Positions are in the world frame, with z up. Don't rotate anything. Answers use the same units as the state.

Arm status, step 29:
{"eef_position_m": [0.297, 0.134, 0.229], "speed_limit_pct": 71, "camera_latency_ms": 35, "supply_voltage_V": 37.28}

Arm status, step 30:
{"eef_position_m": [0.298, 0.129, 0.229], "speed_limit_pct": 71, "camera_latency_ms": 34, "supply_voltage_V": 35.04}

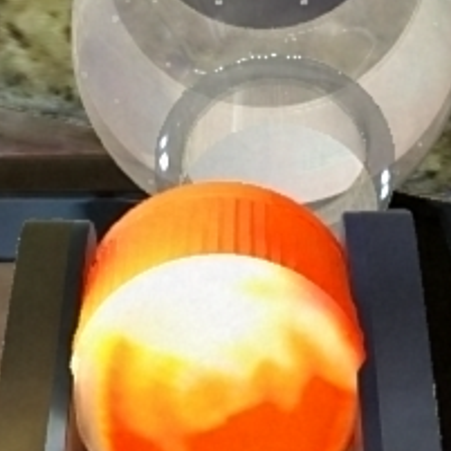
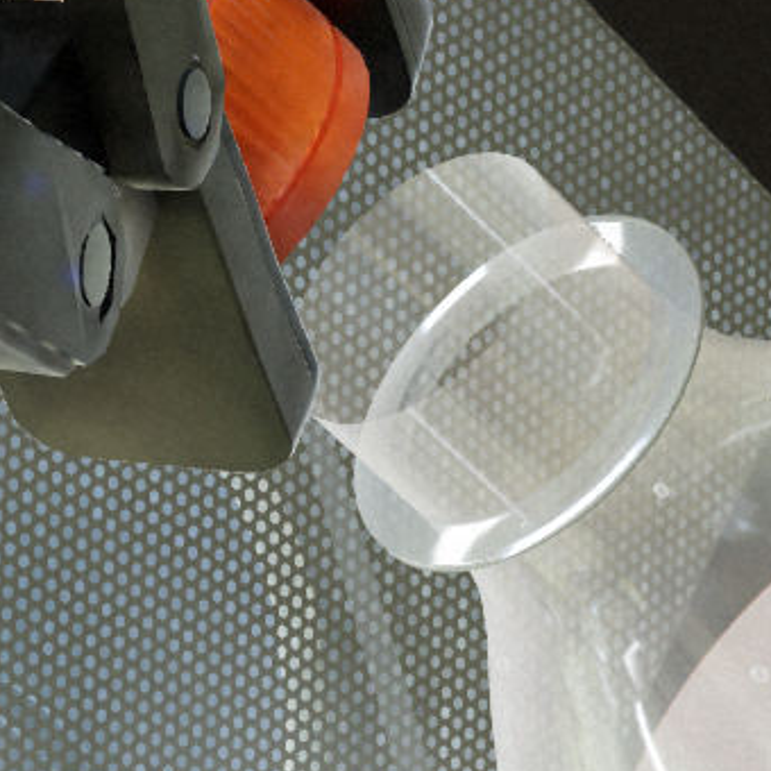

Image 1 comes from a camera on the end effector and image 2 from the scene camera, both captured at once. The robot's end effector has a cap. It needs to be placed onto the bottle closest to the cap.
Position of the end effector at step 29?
[0.297, 0.134, 0.229]
